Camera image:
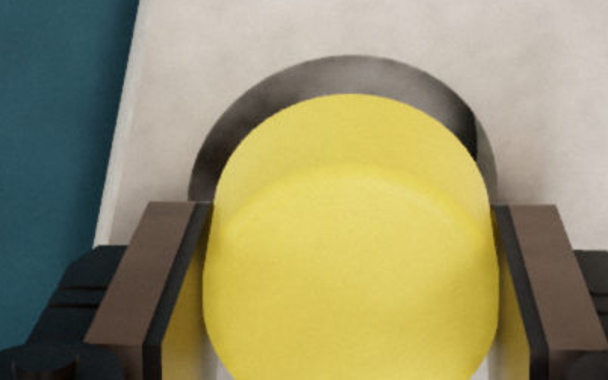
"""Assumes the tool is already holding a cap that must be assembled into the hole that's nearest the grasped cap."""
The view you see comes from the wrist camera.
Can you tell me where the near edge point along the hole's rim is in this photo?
[306, 61]
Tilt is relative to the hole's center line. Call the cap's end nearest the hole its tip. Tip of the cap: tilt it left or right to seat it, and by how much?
Left by 7.9°
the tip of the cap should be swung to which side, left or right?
left
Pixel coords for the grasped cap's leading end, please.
[351, 220]
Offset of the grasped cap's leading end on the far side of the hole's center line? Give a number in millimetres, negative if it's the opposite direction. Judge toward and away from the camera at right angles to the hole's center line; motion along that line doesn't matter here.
0.7
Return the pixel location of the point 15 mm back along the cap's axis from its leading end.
[350, 293]
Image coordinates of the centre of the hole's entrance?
[344, 200]
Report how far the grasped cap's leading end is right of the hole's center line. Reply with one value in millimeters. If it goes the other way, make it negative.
0.2
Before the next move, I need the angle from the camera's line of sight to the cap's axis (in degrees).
29.3°
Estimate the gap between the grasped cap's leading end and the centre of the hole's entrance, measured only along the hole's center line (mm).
3.4 mm
